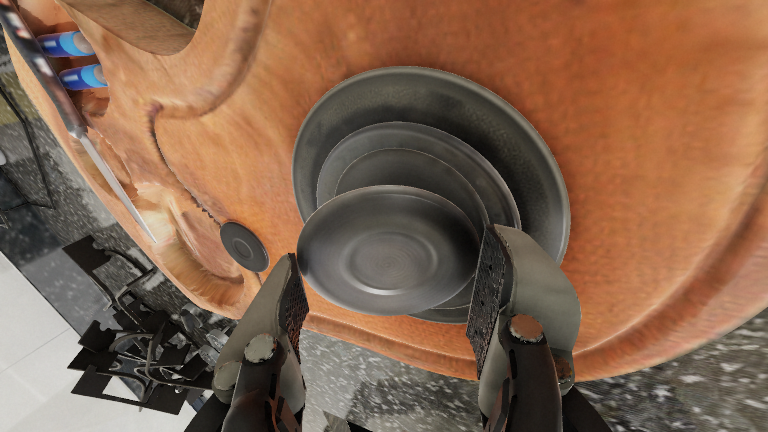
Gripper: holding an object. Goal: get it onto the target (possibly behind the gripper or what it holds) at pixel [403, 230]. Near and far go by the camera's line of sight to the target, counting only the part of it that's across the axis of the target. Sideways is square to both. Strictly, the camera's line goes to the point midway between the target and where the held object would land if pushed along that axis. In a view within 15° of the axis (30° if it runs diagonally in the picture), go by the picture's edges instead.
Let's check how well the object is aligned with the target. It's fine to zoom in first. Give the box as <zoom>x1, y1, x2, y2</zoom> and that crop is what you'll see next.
<zoom>210, 62, 580, 432</zoom>
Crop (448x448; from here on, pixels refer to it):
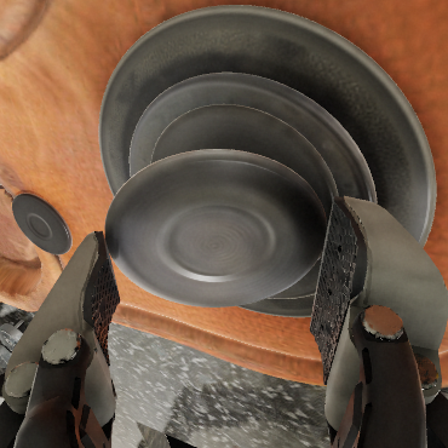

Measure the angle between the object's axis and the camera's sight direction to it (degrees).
47°

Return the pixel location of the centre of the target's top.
(233, 203)

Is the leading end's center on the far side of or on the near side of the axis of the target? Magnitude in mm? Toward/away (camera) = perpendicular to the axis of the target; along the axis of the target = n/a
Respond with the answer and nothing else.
far side, 3.8 mm

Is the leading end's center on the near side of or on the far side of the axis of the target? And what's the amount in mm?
far side, 3.8 mm

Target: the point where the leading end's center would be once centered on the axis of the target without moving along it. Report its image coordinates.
(215, 229)

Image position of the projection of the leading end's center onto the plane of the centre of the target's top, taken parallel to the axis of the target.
(233, 212)

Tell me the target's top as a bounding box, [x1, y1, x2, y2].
[148, 109, 335, 280]

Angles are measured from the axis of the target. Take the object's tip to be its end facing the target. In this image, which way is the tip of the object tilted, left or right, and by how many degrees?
Left, 25 degrees

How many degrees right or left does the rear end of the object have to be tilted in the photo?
25° left.

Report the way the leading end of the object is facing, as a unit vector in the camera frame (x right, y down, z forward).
[0.00, -0.63, 0.78]

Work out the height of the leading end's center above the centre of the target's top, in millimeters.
16.4 mm

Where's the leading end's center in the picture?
(215, 238)
